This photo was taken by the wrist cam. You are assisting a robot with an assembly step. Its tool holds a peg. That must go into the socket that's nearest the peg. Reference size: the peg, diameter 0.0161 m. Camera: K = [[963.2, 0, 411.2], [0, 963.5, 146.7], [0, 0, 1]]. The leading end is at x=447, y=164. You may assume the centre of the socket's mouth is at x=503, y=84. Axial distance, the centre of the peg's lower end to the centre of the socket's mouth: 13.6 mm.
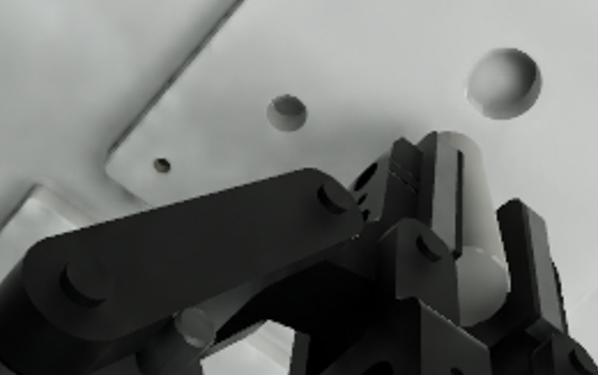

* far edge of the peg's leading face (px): x=456, y=196
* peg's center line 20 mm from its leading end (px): x=453, y=207
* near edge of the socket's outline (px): x=494, y=49
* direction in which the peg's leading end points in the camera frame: [-0.03, -0.42, 0.91]
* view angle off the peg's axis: 26 deg
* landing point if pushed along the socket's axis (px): x=442, y=138
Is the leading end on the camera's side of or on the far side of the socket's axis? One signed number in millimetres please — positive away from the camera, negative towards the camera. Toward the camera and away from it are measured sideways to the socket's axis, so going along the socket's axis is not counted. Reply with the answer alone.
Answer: +9.1
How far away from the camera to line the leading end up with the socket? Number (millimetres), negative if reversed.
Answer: -9.1
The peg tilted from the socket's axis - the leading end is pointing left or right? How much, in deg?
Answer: 1 deg right
